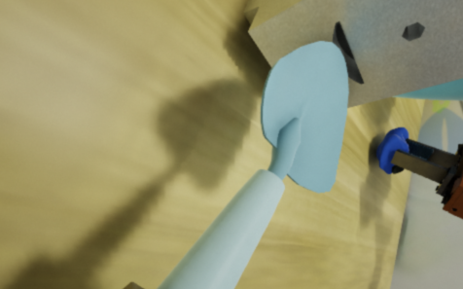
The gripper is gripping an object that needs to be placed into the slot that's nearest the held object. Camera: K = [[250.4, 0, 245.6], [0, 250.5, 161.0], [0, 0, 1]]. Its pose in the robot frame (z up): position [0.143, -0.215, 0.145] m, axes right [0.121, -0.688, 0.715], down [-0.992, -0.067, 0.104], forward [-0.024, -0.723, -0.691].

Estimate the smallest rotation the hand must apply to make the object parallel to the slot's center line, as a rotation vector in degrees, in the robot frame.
[9, 9, 12]
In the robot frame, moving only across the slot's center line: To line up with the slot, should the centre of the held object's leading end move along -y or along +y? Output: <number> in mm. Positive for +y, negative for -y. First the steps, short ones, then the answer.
Move right ≈ 0.2 mm, along [0.02, -0.42, 0.91]
Move to the far side ≈ 0.3 mm, along [-0.54, -0.77, -0.34]
y: 0.2 × -0.42 + 0.3 × -0.77 = -0.3 mm
Answer: -0.3
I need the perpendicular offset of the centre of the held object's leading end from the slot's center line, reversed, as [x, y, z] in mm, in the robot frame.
[-0.2, -0.3, 0.0]
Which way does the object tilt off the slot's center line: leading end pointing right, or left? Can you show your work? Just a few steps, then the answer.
Leading end at x=343, y=60
50 mm back along its center line: x=311, y=106
If it were straight, that would be at x=337, y=118
The difference has a component of 26.9 px left
At about 1.94 px/mm, that's 26.9 / 1.94 = 13.9 mm
Its tail end leans asin(13.9 / 50) = 16° that way, so its leading end points right
Answer: right
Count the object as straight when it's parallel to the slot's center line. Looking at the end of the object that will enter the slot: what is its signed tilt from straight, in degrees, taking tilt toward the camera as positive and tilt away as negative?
-7°
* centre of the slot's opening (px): x=344, y=58
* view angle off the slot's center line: 35°
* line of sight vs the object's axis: 32°
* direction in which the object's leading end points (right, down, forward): [0.54, -0.69, 0.48]
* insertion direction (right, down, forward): [0.26, -0.83, 0.50]
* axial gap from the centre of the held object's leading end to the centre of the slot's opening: 2.0 mm
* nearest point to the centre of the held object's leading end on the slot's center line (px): x=343, y=60
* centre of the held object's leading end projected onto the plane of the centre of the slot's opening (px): x=343, y=58
